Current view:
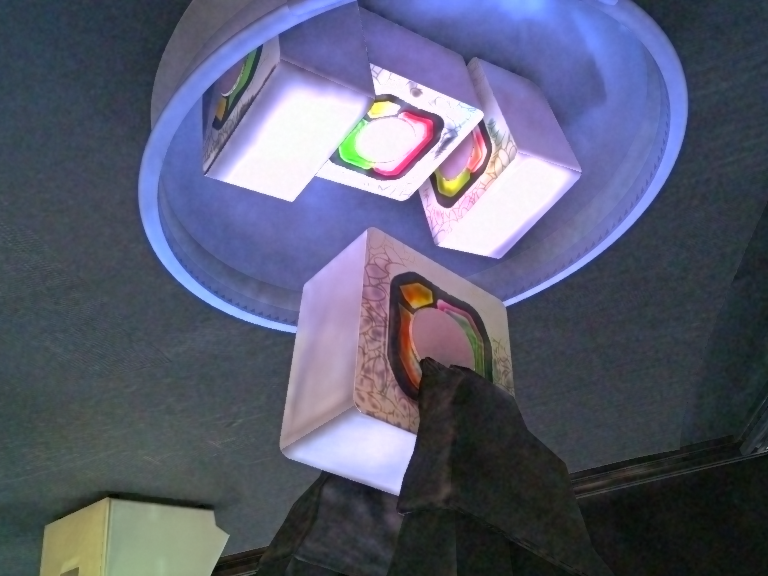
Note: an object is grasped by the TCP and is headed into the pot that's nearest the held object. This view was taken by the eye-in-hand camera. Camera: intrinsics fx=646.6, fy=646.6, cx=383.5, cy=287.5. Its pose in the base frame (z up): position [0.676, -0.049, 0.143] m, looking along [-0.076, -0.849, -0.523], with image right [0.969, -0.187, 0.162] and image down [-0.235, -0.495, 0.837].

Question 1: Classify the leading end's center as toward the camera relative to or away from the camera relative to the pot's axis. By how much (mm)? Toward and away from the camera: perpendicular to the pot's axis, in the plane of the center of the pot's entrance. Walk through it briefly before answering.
Leading end at (406, 291), pot at (417, 211)
Gap along the axis ≈ 21.5 mm
Pushed straight in, it lands at (389, 211)
Its miss has a component of 5.9 px toward the camera
Scale that way ≈ 2.69 px/mm
Offset = 5.9 / 2.69 = 2.2 mm
=> toward, 2.2 mm
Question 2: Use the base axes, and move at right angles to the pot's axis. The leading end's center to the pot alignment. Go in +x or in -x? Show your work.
Move right ≈ 6.3 mm, along [1.00, -0.02, 0.00]
Move away from the camera ≈ 2.2 mm, along [-0.02, -1.00, 0.00]
x: 6.3 × 1.0 + 2.2 × -0.02 = 6.3 mm
=> +x
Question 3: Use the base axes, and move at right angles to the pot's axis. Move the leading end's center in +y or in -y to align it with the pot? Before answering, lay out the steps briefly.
Move right ≈ 6.3 mm, along [1.00, -0.02, 0.00]
Move away from the camera ≈ 2.2 mm, along [-0.02, -1.00, 0.00]
y: 6.3 × -0.02 + 2.2 × -1.0 = -2.3 mm
=> -y
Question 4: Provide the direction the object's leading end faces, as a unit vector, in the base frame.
[0.18, -0.16, -0.97]
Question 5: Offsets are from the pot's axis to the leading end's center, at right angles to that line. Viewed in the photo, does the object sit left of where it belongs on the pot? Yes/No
Yes
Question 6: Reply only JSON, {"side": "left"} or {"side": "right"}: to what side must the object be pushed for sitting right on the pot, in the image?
{"side": "right"}
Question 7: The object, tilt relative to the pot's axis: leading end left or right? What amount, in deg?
right, 10°
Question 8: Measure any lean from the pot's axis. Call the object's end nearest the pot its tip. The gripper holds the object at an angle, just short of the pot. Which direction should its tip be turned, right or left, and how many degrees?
Left, 10 degrees
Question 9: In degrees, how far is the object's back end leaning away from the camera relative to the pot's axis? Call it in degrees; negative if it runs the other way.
-9
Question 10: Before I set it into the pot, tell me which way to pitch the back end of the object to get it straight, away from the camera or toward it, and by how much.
Away from the camera by 9°
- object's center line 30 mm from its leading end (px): (403, 420)
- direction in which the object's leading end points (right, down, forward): [0.04, -0.78, 0.63]
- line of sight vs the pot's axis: 52°
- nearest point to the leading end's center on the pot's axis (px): (436, 289)
